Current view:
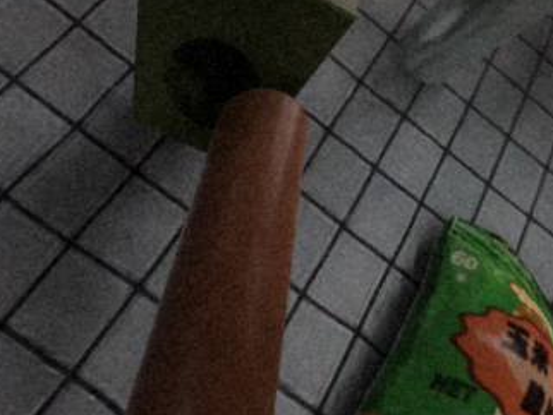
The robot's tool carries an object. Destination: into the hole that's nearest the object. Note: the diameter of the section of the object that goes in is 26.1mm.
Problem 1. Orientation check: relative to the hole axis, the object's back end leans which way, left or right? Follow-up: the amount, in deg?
0 deg
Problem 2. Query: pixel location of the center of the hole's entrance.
(211, 91)
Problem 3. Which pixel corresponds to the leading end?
(261, 126)
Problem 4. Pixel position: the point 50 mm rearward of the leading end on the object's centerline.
(224, 291)
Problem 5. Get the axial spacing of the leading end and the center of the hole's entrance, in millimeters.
7.5 mm
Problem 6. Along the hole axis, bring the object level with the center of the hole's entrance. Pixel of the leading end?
(265, 109)
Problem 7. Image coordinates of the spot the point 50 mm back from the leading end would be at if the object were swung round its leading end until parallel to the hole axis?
(223, 291)
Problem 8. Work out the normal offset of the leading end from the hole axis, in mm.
17.5 mm
